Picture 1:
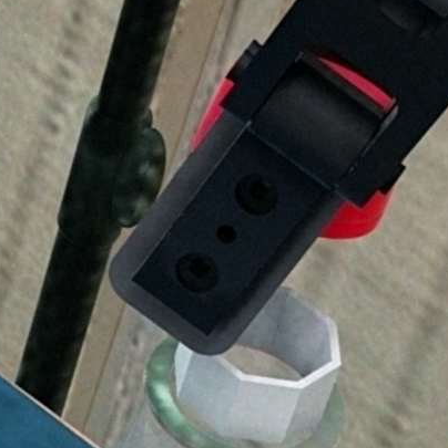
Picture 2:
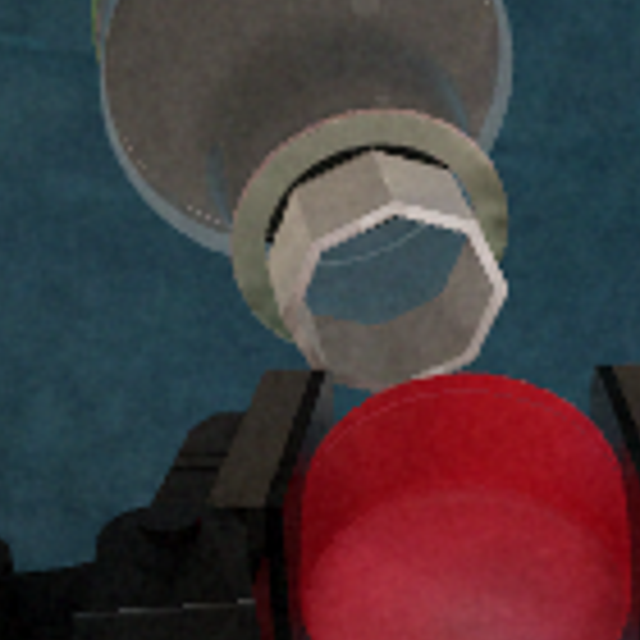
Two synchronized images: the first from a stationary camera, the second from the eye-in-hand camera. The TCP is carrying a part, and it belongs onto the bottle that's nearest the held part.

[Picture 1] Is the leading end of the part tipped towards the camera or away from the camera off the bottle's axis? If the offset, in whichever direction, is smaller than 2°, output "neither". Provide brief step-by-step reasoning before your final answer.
Leading end at [285, 183]
10 mm back along its center line: [310, 127]
If it were straight, that would be at [302, 133]
The difference has a component of 9.0 px away from the camera
At about 3.98 px/mm, that's 9.0 / 3.98 = 2.3 mm
Its back end leans asin(2.3 / 10) = 13° that way, so its leading end points towards the camera
So: towards
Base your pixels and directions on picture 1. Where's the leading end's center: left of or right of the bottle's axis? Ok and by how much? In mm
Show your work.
Leading end at [285, 183], bottle at [267, 333]
Gap along the axis ≈ 29.1 mm
Pushed straight on, it lands at [238, 322]
Its miss has a component of 30.4 px left
Scale that way ≈ 6.37 px/mm
Offset = 30.4 / 6.37 = 4.8 mm
So: left, 4.8 mm
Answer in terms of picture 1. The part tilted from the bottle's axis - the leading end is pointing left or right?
left
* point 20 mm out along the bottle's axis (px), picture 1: [299, 238]
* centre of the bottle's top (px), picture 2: [396, 302]
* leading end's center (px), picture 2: [464, 506]
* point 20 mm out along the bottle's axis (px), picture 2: [438, 410]
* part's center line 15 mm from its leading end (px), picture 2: [465, 610]
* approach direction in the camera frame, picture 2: [-0.24, -0.52, 0.82]
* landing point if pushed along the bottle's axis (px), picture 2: [399, 338]
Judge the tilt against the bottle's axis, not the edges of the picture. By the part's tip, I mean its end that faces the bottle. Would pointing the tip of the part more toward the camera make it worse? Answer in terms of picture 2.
No
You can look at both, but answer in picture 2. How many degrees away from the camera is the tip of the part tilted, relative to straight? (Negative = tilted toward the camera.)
7°
